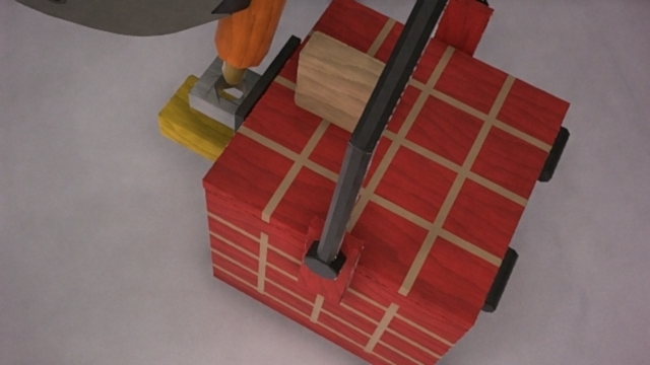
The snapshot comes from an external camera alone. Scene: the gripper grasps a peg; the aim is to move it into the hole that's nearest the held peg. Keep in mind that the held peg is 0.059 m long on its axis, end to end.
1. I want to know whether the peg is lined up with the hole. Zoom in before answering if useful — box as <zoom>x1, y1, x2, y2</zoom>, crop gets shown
<zoom>150, 0, 300, 150</zoom>
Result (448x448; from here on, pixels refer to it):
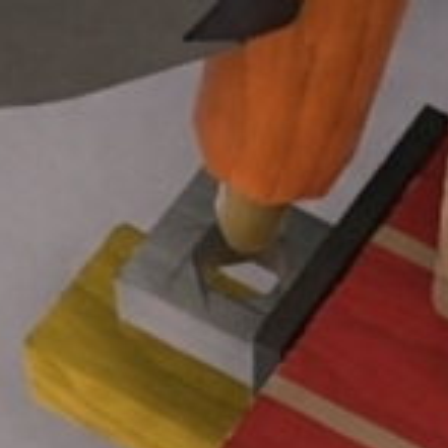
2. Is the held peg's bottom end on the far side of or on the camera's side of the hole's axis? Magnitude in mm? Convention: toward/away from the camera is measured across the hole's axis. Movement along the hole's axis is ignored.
0 mm
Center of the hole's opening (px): (242, 258)
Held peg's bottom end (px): (244, 238)
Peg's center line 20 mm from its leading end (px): (281, 109)
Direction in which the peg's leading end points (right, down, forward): [-0.27, 0.41, 0.87]
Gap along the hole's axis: 3 mm
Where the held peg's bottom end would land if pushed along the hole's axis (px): (244, 259)
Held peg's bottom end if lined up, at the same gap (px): (242, 237)
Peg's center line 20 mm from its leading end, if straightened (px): (240, 95)
